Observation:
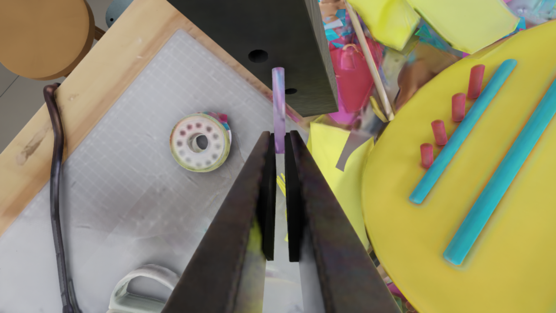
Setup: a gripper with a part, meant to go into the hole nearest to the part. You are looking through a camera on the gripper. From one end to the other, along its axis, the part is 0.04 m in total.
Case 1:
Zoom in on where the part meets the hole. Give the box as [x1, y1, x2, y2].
[220, 40, 320, 140]
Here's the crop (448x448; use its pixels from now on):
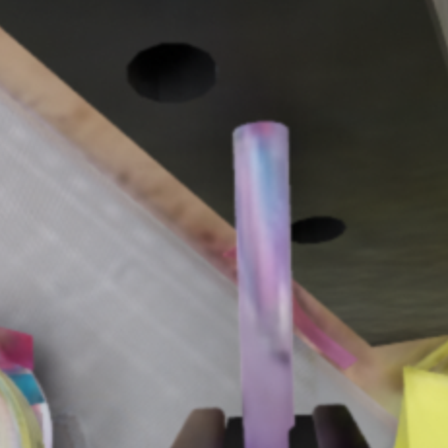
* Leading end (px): [260, 130]
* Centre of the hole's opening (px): [172, 74]
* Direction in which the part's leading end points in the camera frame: [-0.03, -0.99, -0.14]
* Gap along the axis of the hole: 3.3 mm
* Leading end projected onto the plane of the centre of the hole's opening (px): [259, 100]
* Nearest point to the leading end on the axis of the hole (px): [174, 106]
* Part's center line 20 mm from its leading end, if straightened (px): [268, 314]
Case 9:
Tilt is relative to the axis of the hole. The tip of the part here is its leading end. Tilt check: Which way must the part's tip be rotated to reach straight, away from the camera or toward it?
The tip must be rotated 10.8° away from the camera.
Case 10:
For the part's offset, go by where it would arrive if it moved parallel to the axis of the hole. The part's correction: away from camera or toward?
Toward the camera.
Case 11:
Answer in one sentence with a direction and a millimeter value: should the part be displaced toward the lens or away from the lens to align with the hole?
It should be displaced 4.5 mm toward the lens.
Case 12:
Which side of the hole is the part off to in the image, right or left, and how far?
Right, 8.9 mm
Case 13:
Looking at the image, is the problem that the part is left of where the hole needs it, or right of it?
It's right of it.
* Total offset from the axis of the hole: 9.9 mm
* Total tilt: 10.8°
